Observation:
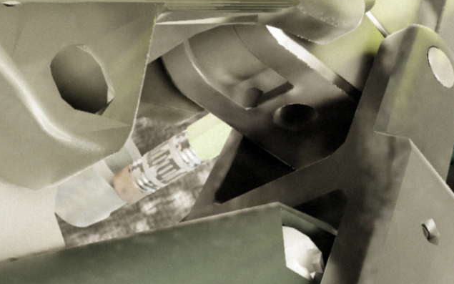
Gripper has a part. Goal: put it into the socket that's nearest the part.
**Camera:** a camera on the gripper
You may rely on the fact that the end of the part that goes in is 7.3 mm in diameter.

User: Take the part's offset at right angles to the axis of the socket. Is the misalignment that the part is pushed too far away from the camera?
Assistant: No
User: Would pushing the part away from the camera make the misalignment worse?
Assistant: No
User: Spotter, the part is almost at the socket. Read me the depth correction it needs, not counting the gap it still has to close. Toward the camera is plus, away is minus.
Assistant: -5.0 mm
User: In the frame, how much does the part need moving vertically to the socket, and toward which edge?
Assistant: 5.8 mm, toward the top edge
